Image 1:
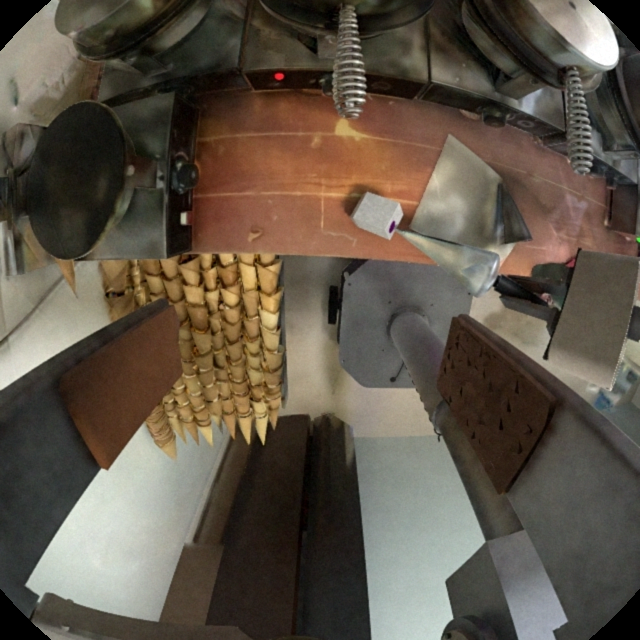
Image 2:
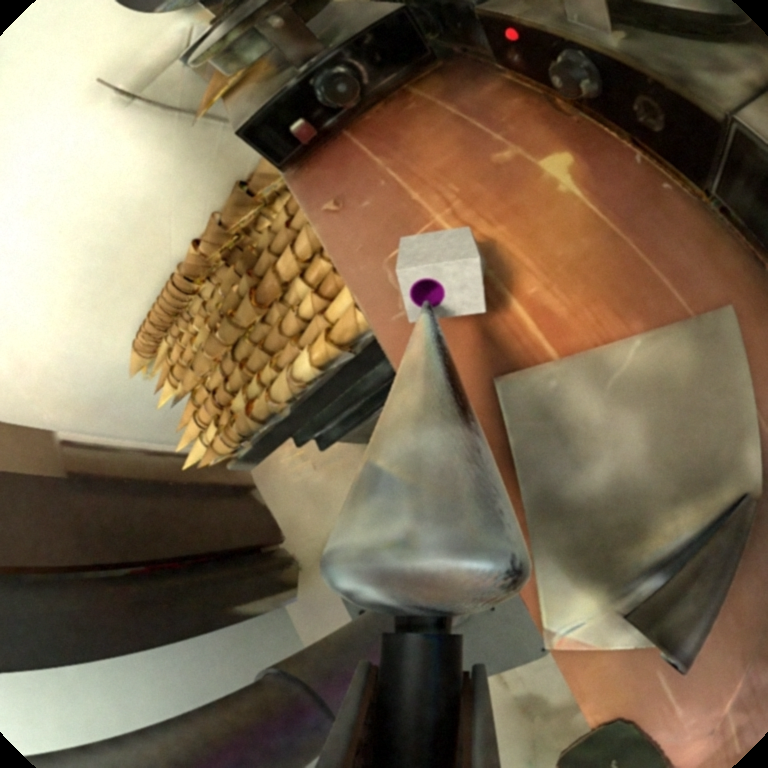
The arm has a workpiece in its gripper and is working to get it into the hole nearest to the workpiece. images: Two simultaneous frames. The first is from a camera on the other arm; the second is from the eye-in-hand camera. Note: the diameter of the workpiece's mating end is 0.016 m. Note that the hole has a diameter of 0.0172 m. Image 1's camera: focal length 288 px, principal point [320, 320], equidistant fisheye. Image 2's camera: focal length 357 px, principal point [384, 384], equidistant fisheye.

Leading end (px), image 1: [394, 229]
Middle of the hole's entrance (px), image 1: [392, 227]
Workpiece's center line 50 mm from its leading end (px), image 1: [427, 244]
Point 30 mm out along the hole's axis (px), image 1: [411, 234]
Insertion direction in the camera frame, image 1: [-0.79, -0.47, 0.41]
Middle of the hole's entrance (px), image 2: [427, 293]
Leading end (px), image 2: [426, 301]
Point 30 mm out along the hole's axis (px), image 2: [427, 323]
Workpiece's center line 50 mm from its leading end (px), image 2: [428, 366]
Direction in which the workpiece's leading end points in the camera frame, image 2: [0.07, -0.76, 0.65]
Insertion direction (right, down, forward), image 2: [0.09, -0.69, 0.72]
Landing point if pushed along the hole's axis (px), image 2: [426, 297]
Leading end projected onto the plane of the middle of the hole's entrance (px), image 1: [392, 228]

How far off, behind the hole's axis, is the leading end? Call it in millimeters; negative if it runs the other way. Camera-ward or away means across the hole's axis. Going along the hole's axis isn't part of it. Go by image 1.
2

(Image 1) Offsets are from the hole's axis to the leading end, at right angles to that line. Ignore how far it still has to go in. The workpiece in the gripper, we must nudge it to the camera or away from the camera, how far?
To the camera, 2 mm.

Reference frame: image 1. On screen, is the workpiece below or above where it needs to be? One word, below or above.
below

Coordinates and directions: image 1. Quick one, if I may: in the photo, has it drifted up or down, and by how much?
Down, 1 mm

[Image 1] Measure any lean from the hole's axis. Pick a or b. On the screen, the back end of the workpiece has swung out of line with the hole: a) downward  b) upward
a

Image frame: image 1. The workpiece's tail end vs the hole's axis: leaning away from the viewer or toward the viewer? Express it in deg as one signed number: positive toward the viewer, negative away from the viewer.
-5

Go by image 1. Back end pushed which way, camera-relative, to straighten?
Toward the camera.

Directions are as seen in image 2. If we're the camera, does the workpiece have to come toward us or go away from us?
toward us
